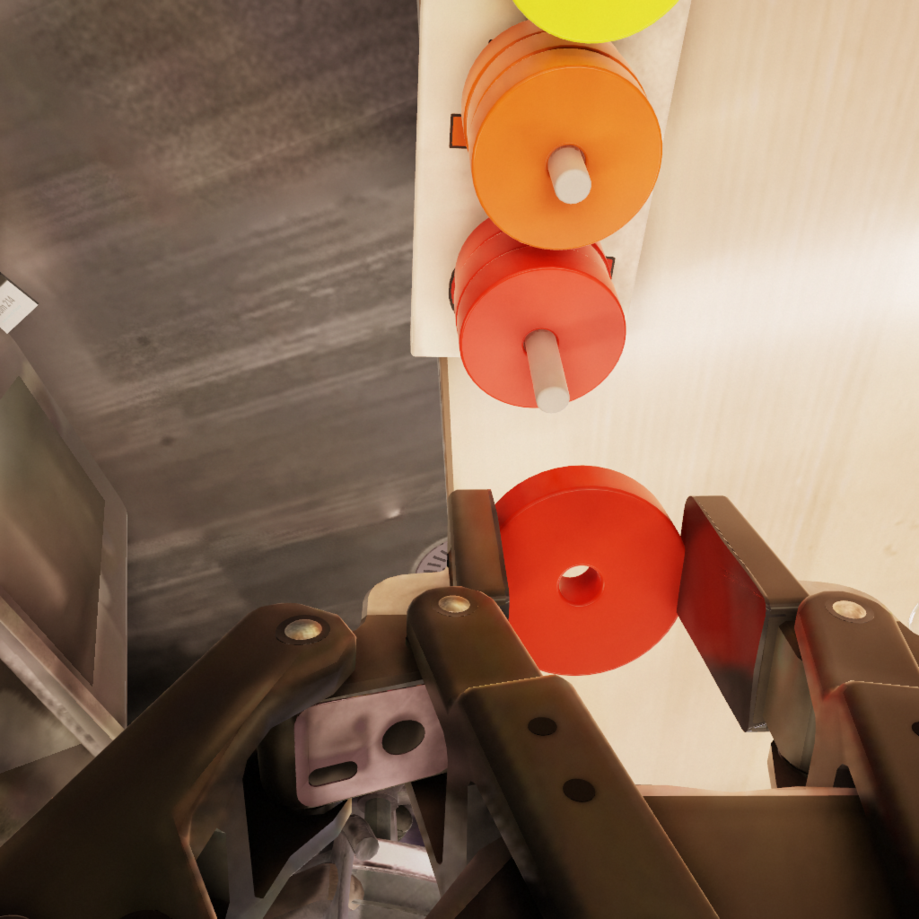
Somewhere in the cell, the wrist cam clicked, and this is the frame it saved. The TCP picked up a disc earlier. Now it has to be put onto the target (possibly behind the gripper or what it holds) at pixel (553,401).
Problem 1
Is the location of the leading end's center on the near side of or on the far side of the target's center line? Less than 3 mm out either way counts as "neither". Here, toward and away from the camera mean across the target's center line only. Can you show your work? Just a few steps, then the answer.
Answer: Leading end at (573, 558), target at (553, 401)
Gap along the axis ≈ 35.2 mm
Pushed straight on, it lands at (549, 436)
Its miss has a component of 34.0 px to the far side
Scale that way ≈ 3.79 px/mm
Offset = 34.0 / 3.79 = 9.0 mm
So: Far side
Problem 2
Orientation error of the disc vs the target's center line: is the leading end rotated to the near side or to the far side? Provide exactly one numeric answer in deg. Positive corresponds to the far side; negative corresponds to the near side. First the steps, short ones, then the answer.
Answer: Leading end at (573, 558)
10 mm back along its center line: (583, 585)
If it were straight, that would be at (582, 600)
The difference has a component of 12.0 px to the near side
At about 3.86 px/mm, that's 12.0 / 3.86 = 3.1 mm
Its back end leans asin(3.1 / 10) = 18° that way, so its leading end points to the far side
So: 18
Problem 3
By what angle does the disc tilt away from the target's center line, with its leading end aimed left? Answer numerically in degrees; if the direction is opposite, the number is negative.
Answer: 4
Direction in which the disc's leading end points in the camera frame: [-0.05, -0.37, 0.93]
